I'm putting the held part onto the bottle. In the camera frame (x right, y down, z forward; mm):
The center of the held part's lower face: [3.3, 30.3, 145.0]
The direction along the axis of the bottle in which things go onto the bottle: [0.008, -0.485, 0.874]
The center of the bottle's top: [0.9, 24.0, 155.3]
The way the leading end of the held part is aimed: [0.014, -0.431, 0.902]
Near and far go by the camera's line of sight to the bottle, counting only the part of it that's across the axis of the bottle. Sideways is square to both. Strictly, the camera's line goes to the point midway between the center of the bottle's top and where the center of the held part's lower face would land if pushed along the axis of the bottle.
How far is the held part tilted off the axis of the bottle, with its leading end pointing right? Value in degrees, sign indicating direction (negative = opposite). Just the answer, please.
0
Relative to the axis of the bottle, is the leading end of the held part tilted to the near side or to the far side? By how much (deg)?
far side, 4°
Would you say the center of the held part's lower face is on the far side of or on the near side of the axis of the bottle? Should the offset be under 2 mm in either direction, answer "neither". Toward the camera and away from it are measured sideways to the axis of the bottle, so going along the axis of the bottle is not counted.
neither
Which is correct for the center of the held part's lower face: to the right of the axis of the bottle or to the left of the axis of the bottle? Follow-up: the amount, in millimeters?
right, 3 mm
